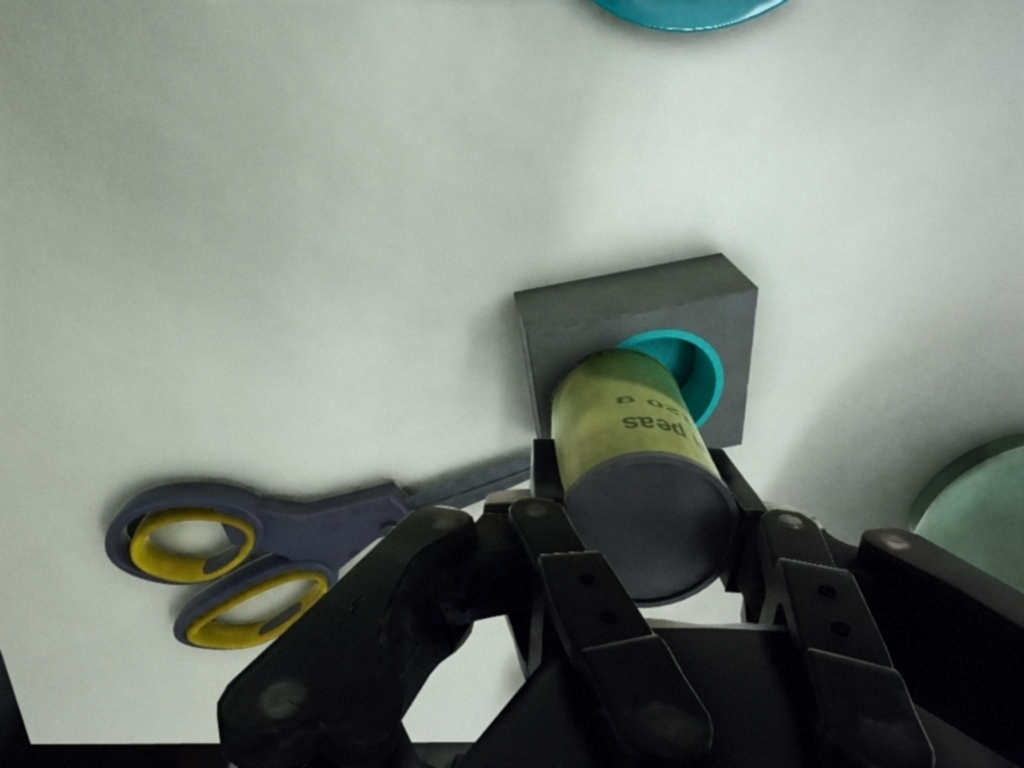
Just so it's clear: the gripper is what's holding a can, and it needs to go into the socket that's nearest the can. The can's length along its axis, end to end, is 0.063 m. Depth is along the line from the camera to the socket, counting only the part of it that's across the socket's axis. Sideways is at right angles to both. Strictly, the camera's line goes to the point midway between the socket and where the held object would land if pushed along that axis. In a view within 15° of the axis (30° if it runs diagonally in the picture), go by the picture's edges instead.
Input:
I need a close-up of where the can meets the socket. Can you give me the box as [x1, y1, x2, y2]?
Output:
[380, 270, 750, 640]
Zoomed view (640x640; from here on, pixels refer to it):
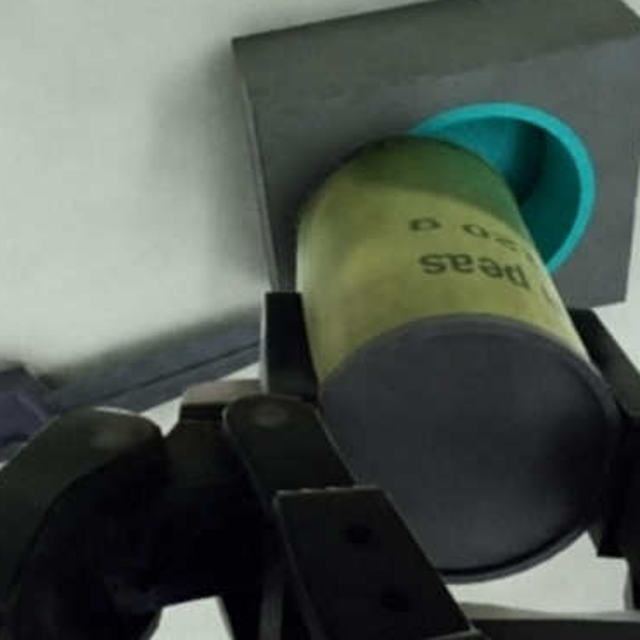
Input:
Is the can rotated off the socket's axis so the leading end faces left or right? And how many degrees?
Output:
4 degrees right
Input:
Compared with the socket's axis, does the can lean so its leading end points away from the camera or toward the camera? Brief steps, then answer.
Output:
Leading end at [407, 243]
50 mm back along its center line: [450, 406]
If it were straight, that would be at [498, 448]
The difference has a component of 50.3 px toward the camera
At about 4.53 px/mm, that's 50.3 / 4.53 = 11.1 mm
Its back end leans asin(11.1 / 50) = 13° that way, so its leading end points away from the camera
Final answer: away
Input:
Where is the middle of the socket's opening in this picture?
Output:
[471, 216]
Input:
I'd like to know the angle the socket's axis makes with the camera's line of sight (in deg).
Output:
41
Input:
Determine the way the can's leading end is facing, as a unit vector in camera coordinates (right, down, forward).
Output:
[0.03, -0.43, 0.90]
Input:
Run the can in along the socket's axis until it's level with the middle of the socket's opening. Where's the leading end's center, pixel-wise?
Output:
[399, 226]
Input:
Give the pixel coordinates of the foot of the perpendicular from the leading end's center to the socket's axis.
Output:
[480, 233]
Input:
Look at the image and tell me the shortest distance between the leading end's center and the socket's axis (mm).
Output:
14.0
